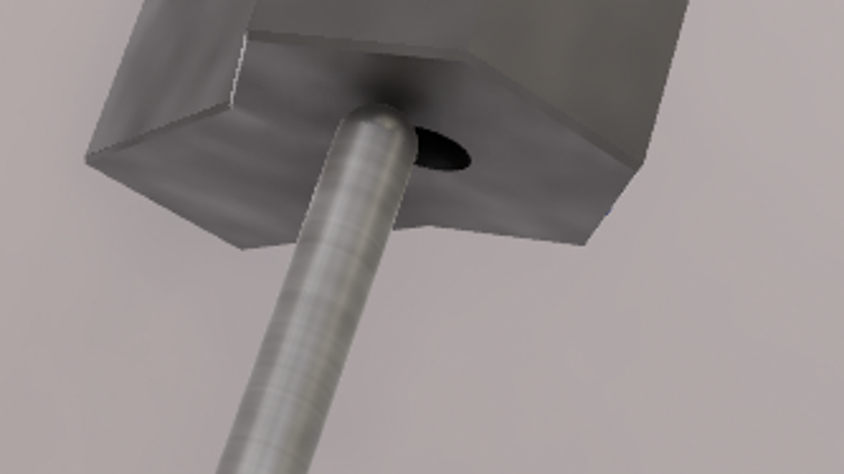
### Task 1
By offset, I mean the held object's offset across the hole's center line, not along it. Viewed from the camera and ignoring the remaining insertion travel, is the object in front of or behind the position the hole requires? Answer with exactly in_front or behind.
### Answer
in_front
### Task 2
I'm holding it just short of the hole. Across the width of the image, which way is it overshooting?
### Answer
To the left.
